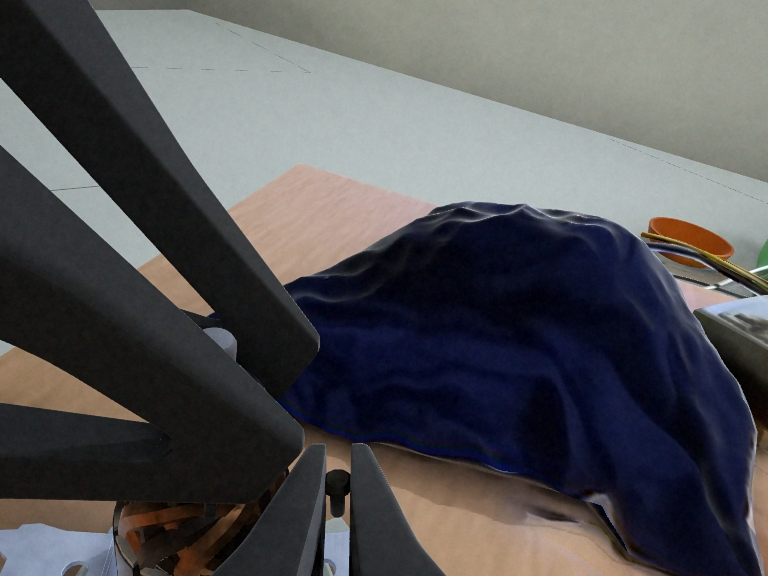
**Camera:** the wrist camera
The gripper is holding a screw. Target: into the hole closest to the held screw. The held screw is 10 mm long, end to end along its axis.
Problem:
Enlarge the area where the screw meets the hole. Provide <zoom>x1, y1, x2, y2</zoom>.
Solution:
<zoom>230, 406, 400, 576</zoom>
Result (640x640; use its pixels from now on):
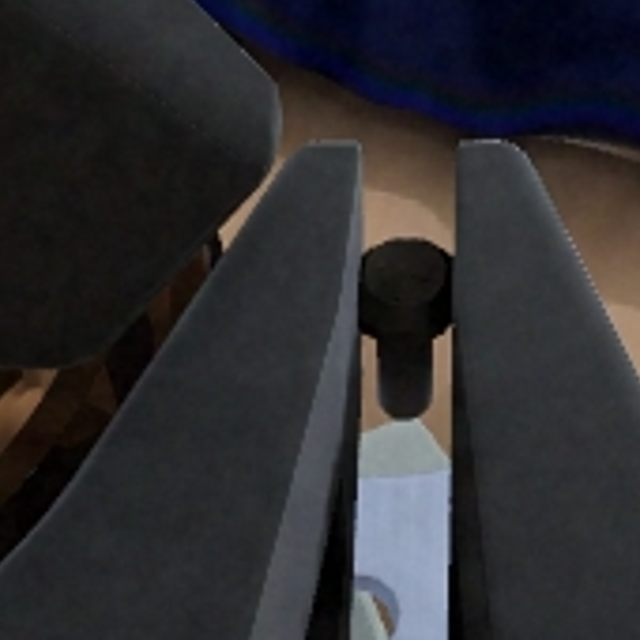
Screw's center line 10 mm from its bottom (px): (405, 270)
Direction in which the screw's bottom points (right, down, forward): [-0.04, 0.84, 0.54]
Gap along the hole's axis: 14.5 mm
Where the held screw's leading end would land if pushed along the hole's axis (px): (366, 570)
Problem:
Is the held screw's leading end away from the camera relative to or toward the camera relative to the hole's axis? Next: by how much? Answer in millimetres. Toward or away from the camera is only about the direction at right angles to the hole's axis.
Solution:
Away, 2.4 mm
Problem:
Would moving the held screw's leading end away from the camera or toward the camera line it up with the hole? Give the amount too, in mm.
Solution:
Toward, 2.4 mm
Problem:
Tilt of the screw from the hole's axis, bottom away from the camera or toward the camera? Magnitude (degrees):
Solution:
Away, 1.5°
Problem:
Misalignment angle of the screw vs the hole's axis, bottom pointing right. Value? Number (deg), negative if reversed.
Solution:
8.2
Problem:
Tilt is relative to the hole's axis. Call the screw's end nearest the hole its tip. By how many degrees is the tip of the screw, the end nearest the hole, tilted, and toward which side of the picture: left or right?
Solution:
8.2° to the right
